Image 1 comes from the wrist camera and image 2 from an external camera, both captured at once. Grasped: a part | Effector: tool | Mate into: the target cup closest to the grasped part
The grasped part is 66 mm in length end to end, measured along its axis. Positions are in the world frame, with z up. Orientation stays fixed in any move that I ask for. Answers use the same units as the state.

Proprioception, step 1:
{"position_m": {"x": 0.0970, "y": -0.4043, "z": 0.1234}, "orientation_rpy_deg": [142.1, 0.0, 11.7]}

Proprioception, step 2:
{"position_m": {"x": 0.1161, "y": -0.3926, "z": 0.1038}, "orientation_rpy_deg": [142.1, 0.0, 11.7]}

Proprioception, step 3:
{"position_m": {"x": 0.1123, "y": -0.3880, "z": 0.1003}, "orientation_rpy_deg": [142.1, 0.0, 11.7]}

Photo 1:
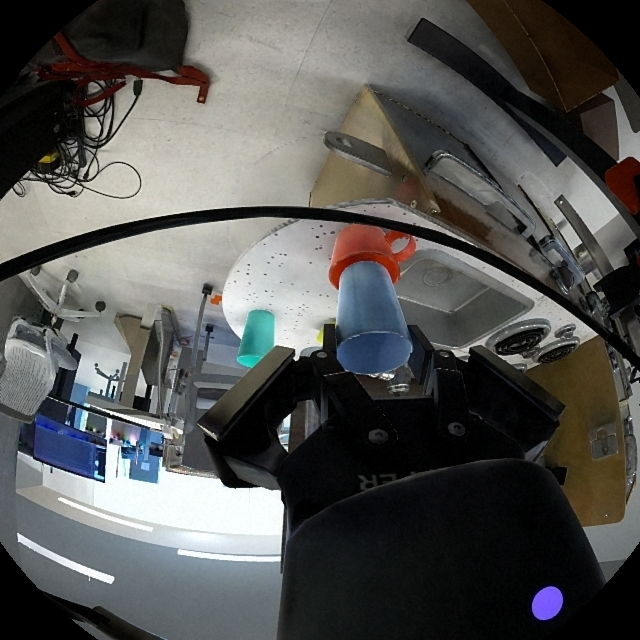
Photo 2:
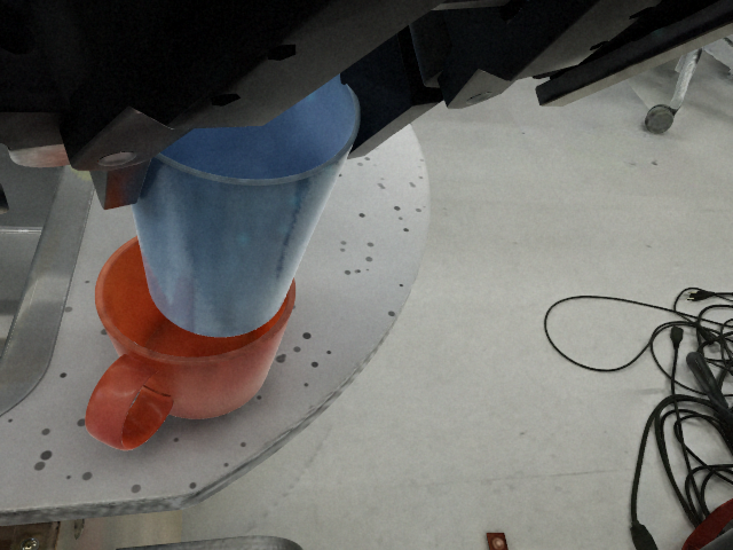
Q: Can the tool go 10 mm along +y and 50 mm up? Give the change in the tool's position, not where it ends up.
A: {"x": 0.0000, "y": 0.0100, "z": 0.0500}
